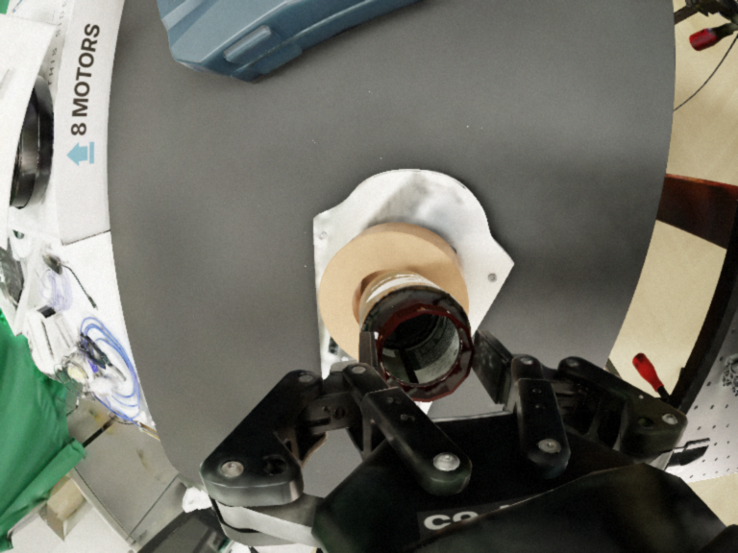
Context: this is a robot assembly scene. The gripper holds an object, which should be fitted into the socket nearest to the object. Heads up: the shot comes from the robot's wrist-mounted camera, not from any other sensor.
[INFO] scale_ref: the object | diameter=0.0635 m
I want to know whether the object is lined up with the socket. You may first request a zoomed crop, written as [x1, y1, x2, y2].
[320, 240, 570, 490]
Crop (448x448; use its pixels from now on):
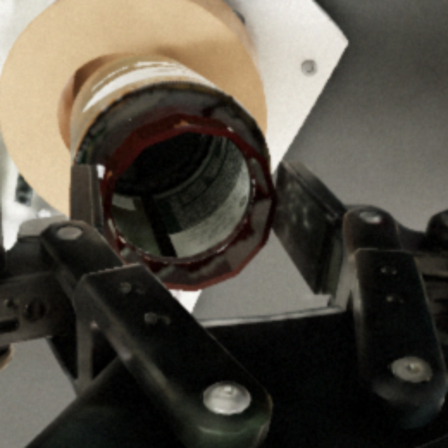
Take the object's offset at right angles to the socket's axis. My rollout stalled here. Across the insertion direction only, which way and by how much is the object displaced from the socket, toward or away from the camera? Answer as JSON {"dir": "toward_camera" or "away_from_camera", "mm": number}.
{"dir": "toward_camera", "mm": 6.4}
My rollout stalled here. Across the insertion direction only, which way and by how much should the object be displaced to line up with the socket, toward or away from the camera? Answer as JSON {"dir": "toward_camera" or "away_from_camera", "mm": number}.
{"dir": "away_from_camera", "mm": 6.4}
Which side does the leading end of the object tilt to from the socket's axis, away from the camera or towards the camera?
away
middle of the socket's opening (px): (127,121)
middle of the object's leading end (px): (141,123)
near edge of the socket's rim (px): (150,57)
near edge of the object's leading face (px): (160,58)
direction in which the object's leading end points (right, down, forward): [-0.03, -0.12, 0.99]
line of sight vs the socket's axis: 26°
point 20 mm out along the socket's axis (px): (120,140)
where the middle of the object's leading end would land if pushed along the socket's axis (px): (144,114)
